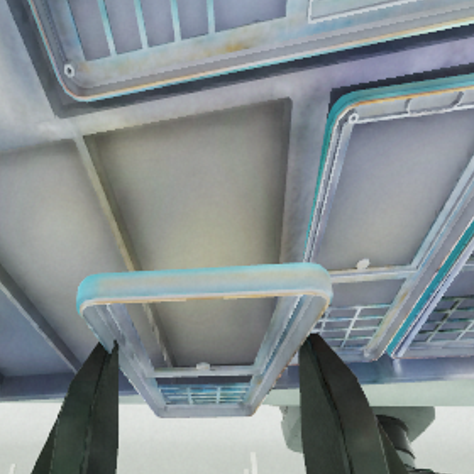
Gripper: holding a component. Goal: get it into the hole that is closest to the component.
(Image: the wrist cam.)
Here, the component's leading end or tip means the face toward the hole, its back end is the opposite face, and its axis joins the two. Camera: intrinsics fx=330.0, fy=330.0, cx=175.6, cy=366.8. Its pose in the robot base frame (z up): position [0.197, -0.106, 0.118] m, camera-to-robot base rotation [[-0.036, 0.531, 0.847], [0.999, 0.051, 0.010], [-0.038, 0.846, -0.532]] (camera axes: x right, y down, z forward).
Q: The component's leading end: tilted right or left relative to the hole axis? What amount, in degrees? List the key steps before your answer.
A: Leading end at (202, 366)
10 mm back along its center line: (203, 391)
If it were straight, that would be at (203, 389)
The difference has a component of 0.4 px right
At about 2.63 px/mm, that's 0.4 / 2.63 = 0.2 mm
Its back end leans asin(0.2 / 10) = 1° that way, so its leading end points left
Final answer: left, 1 deg
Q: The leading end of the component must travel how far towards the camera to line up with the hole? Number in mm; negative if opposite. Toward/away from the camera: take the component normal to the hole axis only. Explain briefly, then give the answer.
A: Leading end at (202, 366), hole at (209, 295)
Gap along the axis ≈ 38.2 mm
Pushed straight in, it lands at (202, 295)
Its miss has a component of 0.5 px farther from the camera
Scale that way ≈ 1.57 px/mm
Offset = 0.5 / 1.57 = 0.3 mm
Final answer: 0.3
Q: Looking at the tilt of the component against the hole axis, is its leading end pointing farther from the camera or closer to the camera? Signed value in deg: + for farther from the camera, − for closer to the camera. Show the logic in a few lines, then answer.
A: If it were straight, the component would be seen about 58° from end-on
It's seen about 71° from end-on
Its back end leans 71 - 58 = 13° farther from the camera, so its leading end points closer to the camera
Final answer: -13
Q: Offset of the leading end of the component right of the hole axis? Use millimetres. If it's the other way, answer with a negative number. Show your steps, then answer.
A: Leading end at (202, 366), hole at (209, 295)
Gap along the axis ≈ 38.2 mm
Pushed straight in, it lands at (202, 295)
Its miss has a component of 7.2 px left
Scale that way ≈ 2.21 px/mm
Offset = 7.2 / 2.21 = 3.3 mm
Final answer: -3.3
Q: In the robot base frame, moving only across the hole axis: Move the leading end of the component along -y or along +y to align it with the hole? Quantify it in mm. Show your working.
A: Move right ≈ 3.3 mm, along [-0.12, 0.99, 0.00]
Move farther from the camera ≈ -0.3 mm, along [0.99, 0.12, 0.00]
y: 3.3 × 0.99 + -0.3 × 0.12 = 3.2 mm
Final answer: +y, 3.2 mm
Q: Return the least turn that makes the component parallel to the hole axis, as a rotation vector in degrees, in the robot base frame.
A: [2, -13, 0]
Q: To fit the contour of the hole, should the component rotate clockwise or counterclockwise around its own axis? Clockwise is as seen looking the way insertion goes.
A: counterclockwise
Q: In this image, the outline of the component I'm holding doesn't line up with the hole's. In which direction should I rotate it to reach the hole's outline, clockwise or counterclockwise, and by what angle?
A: Counterclockwise, 6°.
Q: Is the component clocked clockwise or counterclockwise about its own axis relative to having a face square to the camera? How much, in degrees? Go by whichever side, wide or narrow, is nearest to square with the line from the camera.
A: 0 deg
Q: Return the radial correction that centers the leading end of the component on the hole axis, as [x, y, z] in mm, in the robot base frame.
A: [-0.7, 3.2, 0.0]
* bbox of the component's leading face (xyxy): [72, 256, 334, 404]
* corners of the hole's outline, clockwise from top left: (80, 136), (295, 89), (271, 371), (175, 377)
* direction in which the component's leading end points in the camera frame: [0.00, -0.94, 0.33]
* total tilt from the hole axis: 13 deg
